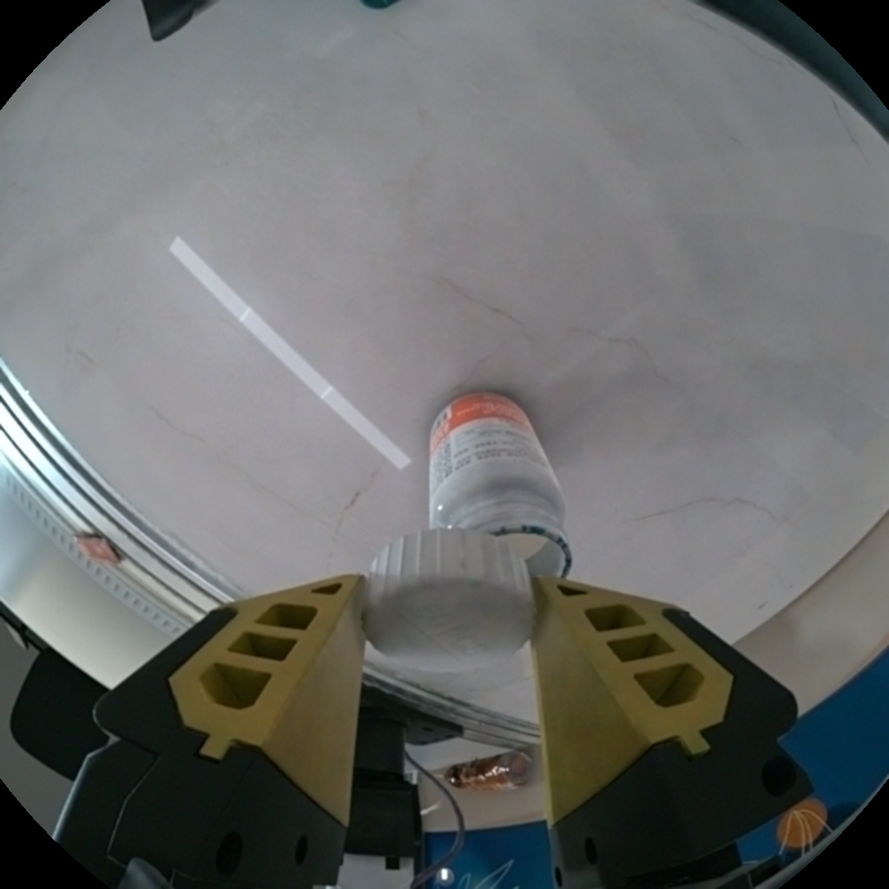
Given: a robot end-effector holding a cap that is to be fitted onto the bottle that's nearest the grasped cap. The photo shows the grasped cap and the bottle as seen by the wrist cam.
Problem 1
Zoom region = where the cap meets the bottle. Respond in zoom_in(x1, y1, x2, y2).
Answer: zoom_in(260, 320, 730, 790)
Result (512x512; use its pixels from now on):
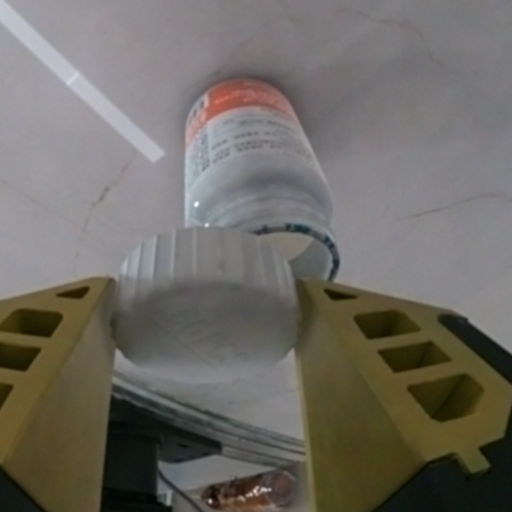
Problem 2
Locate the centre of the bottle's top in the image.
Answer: (272, 277)
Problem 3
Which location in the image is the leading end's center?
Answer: (205, 290)
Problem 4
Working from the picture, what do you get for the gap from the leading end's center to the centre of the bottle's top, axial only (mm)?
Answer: 4.1
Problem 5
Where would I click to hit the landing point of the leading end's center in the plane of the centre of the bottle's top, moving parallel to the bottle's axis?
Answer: (204, 277)
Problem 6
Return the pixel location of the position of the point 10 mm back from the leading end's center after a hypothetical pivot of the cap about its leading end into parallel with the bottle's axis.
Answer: (206, 324)
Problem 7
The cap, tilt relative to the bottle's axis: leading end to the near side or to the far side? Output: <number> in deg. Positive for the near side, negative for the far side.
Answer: -2
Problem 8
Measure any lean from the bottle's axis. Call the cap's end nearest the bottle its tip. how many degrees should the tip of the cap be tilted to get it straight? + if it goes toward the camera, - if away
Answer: +2°
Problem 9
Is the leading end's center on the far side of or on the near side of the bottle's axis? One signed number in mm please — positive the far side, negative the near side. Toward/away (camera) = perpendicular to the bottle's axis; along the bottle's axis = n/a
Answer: -3.5
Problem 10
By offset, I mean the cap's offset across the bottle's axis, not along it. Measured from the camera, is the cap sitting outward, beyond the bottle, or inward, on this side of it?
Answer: Inward
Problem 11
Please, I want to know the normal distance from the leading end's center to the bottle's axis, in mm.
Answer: 17.2
